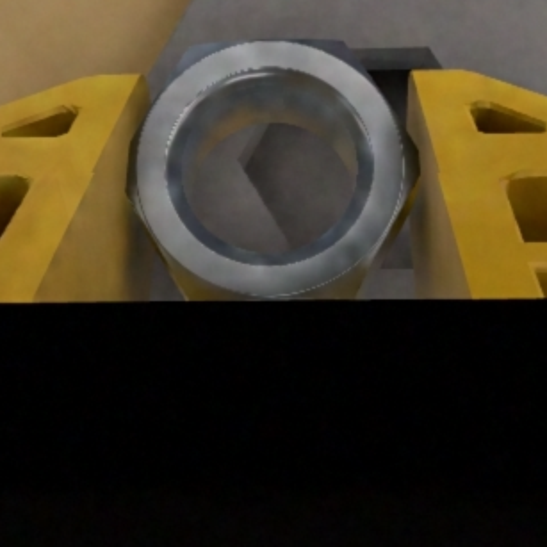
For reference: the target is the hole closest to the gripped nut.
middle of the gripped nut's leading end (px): [272, 204]
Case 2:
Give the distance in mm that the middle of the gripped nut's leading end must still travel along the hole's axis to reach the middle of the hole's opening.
Hard to tell from nearly end-on: roughly 8 to 22 mm. A look from the side would settle it.
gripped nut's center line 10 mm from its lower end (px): [269, 170]
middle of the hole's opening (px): [367, 157]
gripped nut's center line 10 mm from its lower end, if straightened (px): [271, 187]
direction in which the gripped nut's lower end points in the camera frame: [0.07, 0.28, 0.96]
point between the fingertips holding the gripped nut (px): [273, 116]
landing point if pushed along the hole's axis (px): [274, 231]
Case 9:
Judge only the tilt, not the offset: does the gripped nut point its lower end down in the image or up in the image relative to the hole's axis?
down
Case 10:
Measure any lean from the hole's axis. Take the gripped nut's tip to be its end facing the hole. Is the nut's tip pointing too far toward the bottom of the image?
Yes
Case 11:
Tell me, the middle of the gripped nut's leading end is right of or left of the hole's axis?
left
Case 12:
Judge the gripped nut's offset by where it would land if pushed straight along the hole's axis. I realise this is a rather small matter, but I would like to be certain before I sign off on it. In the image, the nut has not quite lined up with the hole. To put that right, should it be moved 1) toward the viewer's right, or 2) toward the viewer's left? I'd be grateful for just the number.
1
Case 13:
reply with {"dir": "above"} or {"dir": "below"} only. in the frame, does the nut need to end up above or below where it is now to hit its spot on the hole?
{"dir": "above"}
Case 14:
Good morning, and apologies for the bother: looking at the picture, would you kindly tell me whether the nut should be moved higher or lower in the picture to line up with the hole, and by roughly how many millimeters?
Higher, by 7.8 mm
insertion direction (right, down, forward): [0.05, 0.14, 0.99]
